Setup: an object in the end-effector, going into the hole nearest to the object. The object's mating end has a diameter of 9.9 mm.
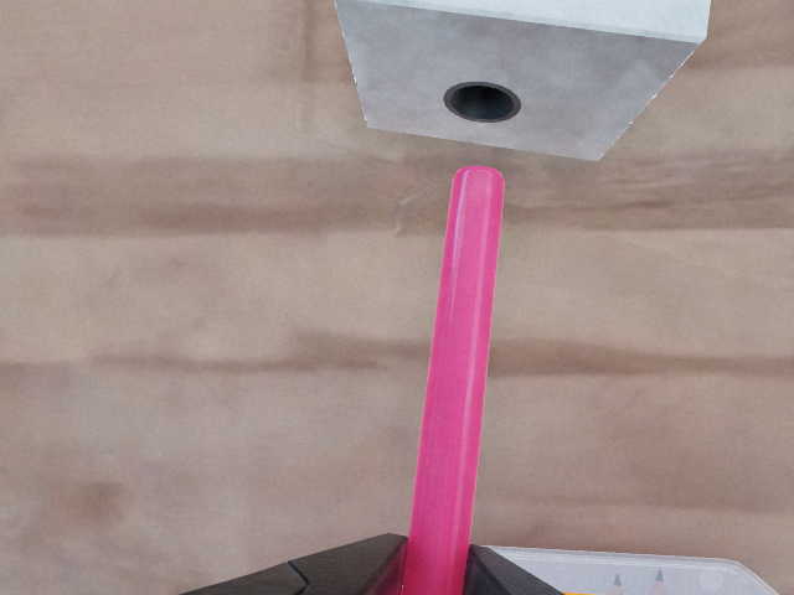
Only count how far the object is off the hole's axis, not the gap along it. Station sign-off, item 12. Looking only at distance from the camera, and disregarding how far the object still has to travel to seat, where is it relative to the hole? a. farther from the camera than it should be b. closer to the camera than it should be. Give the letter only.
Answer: b

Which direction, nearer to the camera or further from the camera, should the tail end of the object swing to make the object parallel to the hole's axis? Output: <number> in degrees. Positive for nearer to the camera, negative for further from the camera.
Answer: +1

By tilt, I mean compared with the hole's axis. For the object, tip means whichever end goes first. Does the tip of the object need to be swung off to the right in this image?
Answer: Yes.

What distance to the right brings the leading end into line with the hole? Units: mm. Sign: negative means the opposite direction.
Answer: -1.8

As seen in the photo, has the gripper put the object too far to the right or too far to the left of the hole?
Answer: It has put it too far to the right.

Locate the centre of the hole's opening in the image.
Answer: [481, 103]

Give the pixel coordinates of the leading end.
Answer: [479, 174]

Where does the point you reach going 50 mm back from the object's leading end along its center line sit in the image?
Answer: [448, 451]

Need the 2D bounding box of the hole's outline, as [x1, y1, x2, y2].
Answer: [450, 85, 514, 119]

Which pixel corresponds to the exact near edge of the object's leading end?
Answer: [481, 164]

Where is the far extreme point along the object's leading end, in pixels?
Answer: [477, 183]

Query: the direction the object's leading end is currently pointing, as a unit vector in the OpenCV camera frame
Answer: [0.12, -0.99, 0.10]

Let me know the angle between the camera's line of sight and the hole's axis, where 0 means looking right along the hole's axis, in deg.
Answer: 61°

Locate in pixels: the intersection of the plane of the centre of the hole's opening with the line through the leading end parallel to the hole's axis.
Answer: [491, 102]

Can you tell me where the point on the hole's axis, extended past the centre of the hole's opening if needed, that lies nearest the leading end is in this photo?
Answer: [469, 174]
